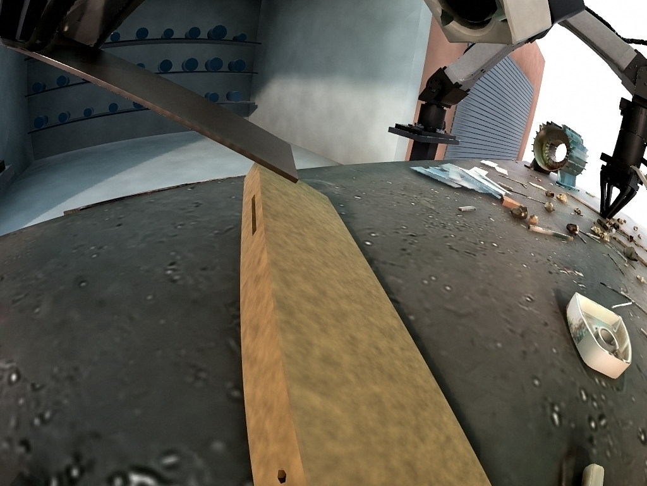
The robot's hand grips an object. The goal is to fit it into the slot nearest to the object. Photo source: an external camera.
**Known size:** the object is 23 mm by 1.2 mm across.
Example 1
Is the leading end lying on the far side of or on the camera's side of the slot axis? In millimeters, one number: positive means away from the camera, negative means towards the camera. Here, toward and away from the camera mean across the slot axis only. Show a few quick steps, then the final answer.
Leading end at (292, 161), slot at (253, 212)
Gap along the axis ≈ 0.8 mm
Pushed straight in, it lands at (295, 163)
Its miss has a component of 12.6 px towards the camera
Scale that way ≈ 0.94 px/mm
Offset = 12.6 / 0.94 = 13.4 mm
Answer: -13.4

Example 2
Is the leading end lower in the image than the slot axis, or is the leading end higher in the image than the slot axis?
Higher

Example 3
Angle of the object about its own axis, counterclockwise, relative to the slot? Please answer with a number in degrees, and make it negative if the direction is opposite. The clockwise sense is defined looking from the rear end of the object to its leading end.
-6

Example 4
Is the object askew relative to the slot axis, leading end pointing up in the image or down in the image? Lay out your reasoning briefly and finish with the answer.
Leading end at (292, 161)
50 mm back along its center line: (109, 68)
If it were straight, that would be at (112, 63)
The difference has a component of 6.0 px down in the image
At about 4.52 px/mm, that's 6.0 / 4.52 = 1.3 mm
Its rear end leans asin(1.3 / 50) = 1° that way, so its leading end points up in the image
Answer: Up

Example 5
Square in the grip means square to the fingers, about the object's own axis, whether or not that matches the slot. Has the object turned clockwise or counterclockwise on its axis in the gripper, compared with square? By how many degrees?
Clockwise, 5 deg

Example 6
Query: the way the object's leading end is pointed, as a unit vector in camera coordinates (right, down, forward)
[0.79, 0.38, 0.48]

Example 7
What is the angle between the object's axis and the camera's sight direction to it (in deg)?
75 deg

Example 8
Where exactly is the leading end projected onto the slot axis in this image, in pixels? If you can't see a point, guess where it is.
(251, 210)
